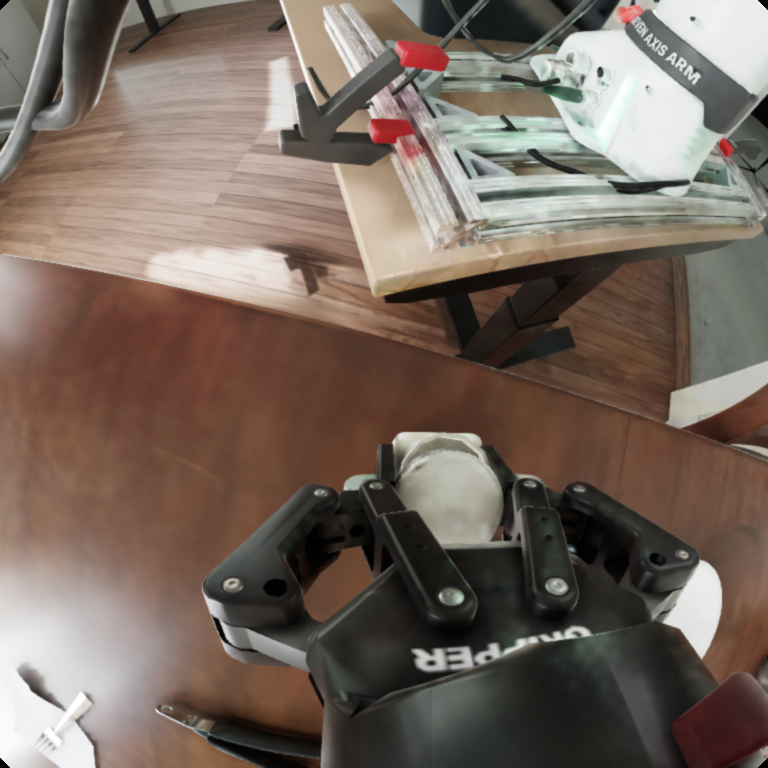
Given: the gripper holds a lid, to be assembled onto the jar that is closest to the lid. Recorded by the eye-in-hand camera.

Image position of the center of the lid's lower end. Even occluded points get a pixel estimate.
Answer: (445, 504)
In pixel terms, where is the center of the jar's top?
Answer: (447, 480)
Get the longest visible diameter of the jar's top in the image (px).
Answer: 94
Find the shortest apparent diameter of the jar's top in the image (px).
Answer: 91
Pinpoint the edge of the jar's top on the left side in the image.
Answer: (399, 481)
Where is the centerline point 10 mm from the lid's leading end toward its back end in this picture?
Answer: (450, 507)
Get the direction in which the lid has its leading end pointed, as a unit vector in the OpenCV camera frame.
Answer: [-0.01, 0.20, 0.98]
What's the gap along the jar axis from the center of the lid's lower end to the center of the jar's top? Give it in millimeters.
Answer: Unclear when looking along the axis: about 0 to 13 mm. A side view would help.
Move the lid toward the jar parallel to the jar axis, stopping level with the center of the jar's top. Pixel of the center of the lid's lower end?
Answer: (444, 503)
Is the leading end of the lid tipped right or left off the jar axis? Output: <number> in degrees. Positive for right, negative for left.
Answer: 1
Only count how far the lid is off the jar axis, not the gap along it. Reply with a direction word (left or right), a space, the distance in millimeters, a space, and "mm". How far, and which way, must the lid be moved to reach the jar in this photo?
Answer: right 1.1 mm
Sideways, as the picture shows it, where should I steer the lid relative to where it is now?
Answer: Further right
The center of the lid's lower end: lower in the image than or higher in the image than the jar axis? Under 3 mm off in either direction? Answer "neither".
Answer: lower
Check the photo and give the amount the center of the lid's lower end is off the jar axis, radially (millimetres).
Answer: 9.6
